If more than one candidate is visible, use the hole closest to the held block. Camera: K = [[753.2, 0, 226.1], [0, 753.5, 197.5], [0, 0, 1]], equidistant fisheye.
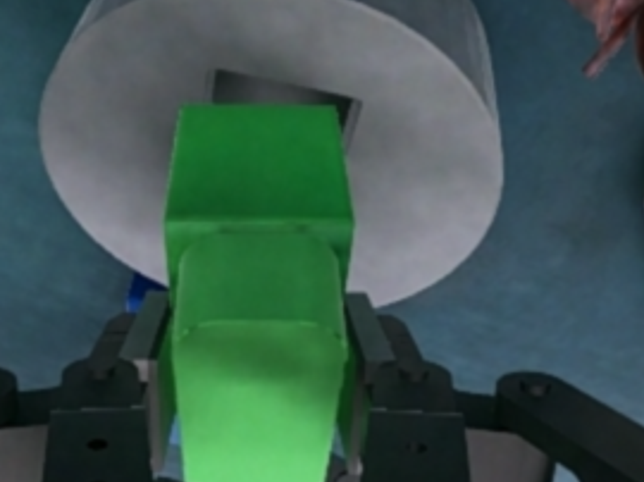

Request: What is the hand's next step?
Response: Swing the held block's rear end 8° left and 10° away from the camera, pivoting on its leading end. Twist it 8° clockwise, as seen from its rear end. Shift the held block 1.6 mm away from the camera. Then guide it straight in.

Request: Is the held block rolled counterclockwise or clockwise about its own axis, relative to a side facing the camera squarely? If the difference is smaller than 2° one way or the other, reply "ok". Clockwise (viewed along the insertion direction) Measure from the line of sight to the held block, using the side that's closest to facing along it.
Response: ok
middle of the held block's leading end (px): [256, 221]
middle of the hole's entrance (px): [263, 185]
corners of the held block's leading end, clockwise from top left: [178, 101], [338, 103], [317, 315], [191, 314]
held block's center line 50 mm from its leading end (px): [256, 401]
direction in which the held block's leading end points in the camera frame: [0.03, -0.64, 0.77]
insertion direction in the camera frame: [0.18, -0.74, 0.65]
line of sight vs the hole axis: 48°
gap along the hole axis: 12.7 mm
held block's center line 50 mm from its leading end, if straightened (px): [216, 418]
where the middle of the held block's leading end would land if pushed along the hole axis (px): [264, 181]
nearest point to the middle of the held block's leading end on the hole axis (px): [255, 225]
